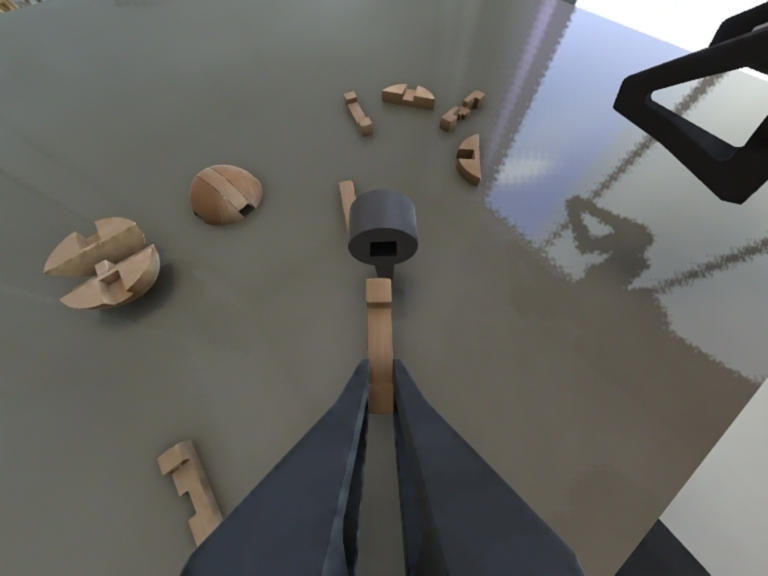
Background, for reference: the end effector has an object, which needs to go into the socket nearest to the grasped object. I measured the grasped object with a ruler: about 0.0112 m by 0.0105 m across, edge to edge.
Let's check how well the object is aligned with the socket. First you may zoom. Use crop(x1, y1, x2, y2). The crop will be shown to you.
crop(300, 230, 450, 380)
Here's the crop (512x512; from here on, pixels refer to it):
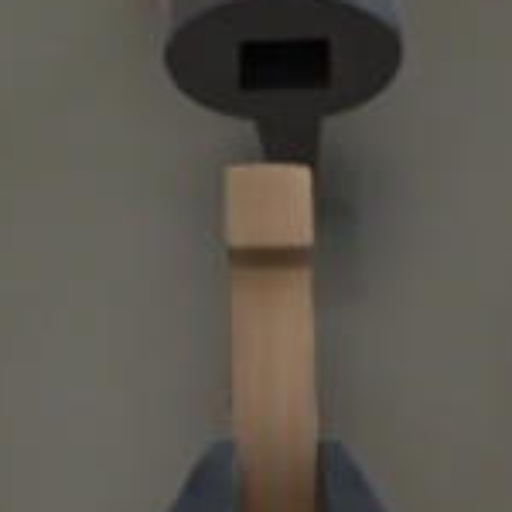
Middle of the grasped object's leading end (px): x=268, y=165
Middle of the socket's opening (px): x=283, y=65
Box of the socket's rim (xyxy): [231, 37, 331, 91]
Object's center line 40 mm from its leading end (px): x=274, y=469
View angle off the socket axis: 57°
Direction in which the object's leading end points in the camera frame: [-0.03, -0.99, 0.17]
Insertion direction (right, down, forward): [-0.02, -0.91, 0.41]
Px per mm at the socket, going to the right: 6.9
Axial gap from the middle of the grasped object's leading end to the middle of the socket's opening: 16 mm
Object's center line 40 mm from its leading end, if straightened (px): x=272, y=471
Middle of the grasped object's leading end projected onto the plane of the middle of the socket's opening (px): x=266, y=66

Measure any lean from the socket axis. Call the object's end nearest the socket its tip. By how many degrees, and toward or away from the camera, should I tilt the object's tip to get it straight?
14 degrees, away from the camera.

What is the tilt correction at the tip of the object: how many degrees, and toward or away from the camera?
14° away from the camera

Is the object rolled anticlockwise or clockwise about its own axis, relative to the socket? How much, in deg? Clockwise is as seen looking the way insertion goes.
Clockwise, 3°

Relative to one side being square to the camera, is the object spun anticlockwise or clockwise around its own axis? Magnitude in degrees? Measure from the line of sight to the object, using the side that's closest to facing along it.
0°
